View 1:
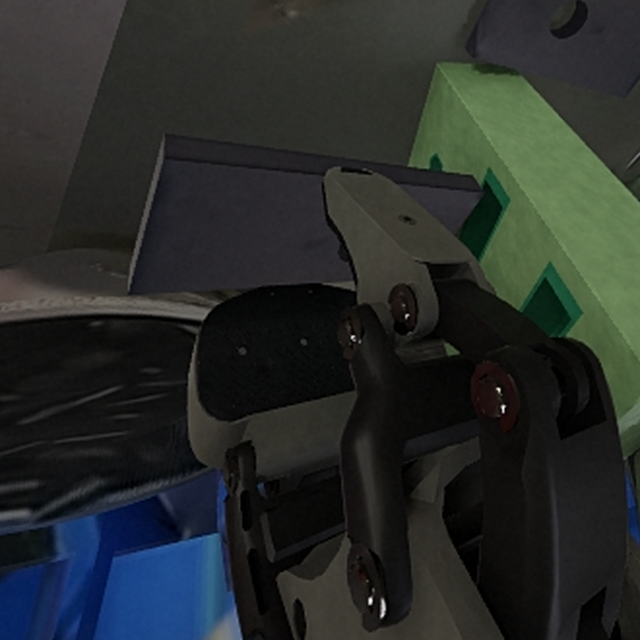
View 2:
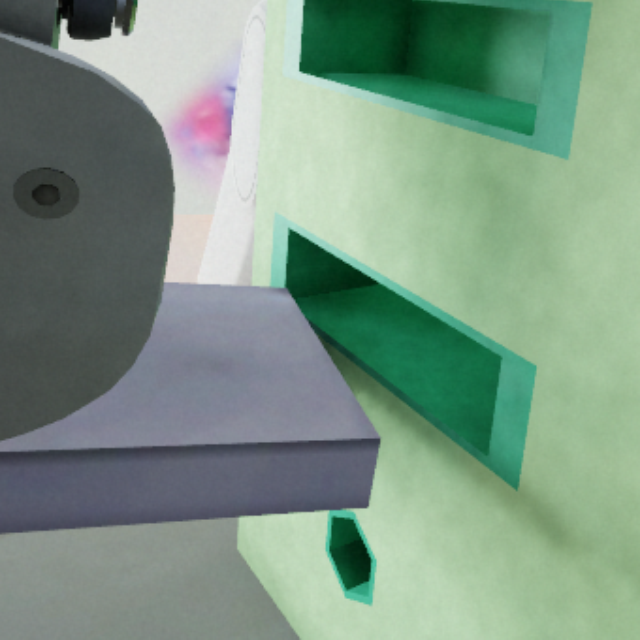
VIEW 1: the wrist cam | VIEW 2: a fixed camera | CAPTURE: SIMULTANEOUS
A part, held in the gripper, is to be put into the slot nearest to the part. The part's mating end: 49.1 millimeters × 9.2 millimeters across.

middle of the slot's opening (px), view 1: (472, 242)
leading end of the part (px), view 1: (447, 228)
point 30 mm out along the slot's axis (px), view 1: (399, 252)
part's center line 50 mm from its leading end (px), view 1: (330, 227)
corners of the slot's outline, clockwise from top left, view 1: (486, 179), (503, 207), (460, 297), (447, 269)
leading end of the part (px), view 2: (319, 377)
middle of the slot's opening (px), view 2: (371, 323)
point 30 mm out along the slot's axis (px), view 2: (174, 363)
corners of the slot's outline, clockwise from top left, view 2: (288, 227), (502, 356), (487, 457), (283, 300)
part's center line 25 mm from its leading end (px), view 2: (139, 379)
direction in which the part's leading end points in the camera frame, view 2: [0.92, 0.08, 0.38]
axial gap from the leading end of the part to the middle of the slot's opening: 8 mm
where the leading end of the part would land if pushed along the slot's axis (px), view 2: (364, 366)
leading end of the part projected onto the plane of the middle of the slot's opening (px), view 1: (465, 226)

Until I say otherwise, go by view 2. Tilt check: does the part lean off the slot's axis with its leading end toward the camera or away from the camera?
toward

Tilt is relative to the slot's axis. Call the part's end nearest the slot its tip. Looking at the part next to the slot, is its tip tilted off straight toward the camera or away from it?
Its tip is tilted off toward the camera.

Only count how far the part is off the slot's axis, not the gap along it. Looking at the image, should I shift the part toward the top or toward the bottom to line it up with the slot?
Shift it toward the top of the image.

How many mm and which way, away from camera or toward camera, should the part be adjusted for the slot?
4 mm toward the camera.

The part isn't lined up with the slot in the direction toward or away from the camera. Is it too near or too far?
Too far

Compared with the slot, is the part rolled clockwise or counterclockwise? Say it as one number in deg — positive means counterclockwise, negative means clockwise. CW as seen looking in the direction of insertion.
0

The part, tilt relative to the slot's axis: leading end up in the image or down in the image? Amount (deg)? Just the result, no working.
down, 12°

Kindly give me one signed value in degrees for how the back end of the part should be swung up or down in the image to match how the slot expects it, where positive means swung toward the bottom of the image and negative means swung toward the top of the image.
+12°

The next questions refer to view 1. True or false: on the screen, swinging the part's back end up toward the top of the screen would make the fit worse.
True

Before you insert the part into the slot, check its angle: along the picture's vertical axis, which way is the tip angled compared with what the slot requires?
Down
